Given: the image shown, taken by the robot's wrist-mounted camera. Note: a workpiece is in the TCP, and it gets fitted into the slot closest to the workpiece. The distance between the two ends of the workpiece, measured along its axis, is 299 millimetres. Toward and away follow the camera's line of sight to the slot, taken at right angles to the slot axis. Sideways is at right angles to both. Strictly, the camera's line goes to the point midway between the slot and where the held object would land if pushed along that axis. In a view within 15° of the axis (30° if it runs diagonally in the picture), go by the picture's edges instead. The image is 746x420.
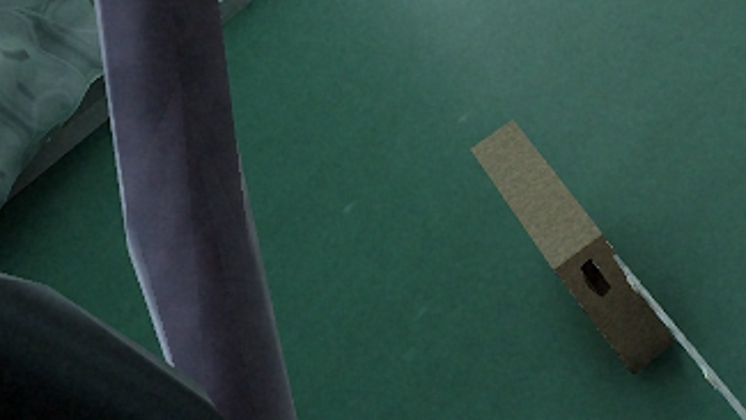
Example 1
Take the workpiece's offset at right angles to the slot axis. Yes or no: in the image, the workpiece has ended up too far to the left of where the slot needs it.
No
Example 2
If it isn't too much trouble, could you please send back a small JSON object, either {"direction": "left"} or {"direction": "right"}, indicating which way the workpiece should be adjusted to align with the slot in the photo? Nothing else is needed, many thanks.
{"direction": "left"}
